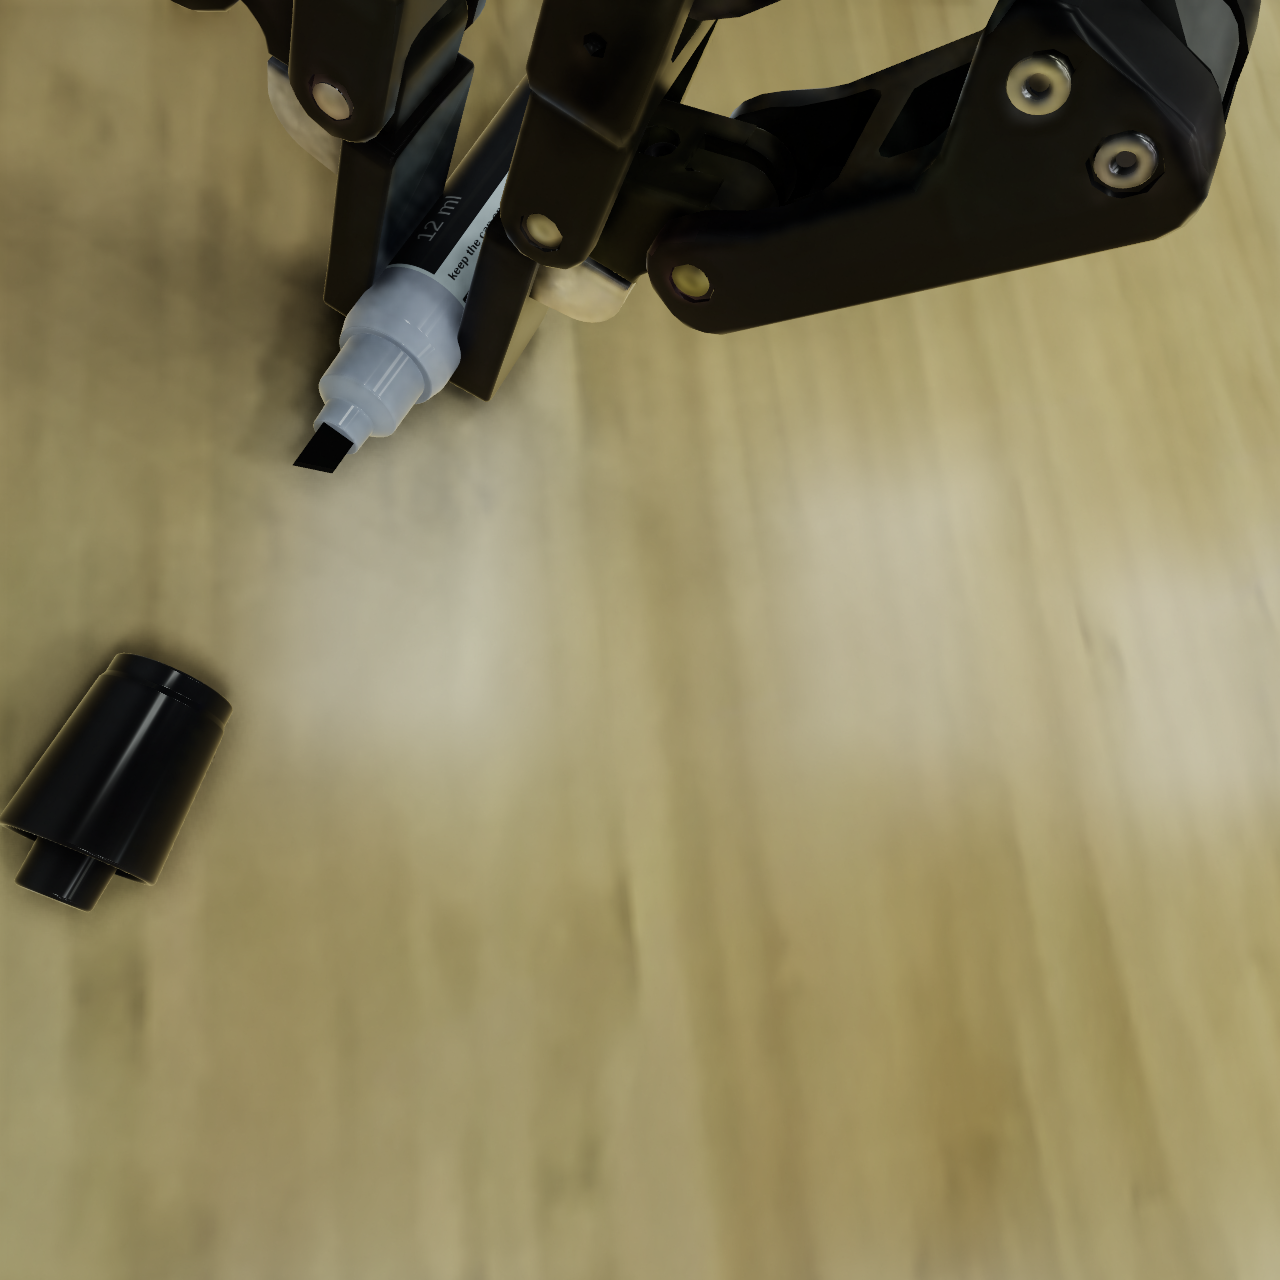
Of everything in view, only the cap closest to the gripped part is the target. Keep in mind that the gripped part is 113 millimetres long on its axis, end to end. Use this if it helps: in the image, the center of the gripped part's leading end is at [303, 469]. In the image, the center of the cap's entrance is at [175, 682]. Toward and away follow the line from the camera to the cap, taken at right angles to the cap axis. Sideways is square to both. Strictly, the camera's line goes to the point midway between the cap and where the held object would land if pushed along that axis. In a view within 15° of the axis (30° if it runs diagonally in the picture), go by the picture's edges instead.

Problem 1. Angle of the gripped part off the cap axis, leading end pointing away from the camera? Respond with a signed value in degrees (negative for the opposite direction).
-1
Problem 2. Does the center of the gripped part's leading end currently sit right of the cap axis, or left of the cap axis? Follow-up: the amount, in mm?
right, 1 mm
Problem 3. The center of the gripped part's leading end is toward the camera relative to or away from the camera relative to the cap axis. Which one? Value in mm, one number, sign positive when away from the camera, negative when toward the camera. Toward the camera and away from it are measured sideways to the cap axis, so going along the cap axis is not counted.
-2
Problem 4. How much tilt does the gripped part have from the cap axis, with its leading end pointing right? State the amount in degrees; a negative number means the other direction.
-5
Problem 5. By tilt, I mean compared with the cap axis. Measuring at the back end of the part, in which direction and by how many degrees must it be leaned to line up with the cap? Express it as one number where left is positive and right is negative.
+5°
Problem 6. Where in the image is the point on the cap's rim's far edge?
[170, 691]
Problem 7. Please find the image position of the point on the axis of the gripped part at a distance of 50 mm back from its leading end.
[474, 231]
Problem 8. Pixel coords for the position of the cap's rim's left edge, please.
[124, 658]
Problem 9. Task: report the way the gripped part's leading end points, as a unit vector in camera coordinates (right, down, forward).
[-0.39, 0.81, -0.44]
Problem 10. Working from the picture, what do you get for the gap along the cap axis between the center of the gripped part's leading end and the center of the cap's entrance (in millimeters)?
33 mm
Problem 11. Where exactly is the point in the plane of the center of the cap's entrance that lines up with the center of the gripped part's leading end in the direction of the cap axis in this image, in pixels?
[182, 681]
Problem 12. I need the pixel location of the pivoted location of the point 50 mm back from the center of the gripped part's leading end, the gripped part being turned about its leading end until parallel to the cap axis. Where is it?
[452, 210]
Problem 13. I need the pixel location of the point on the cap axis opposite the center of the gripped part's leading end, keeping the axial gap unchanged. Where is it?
[296, 474]
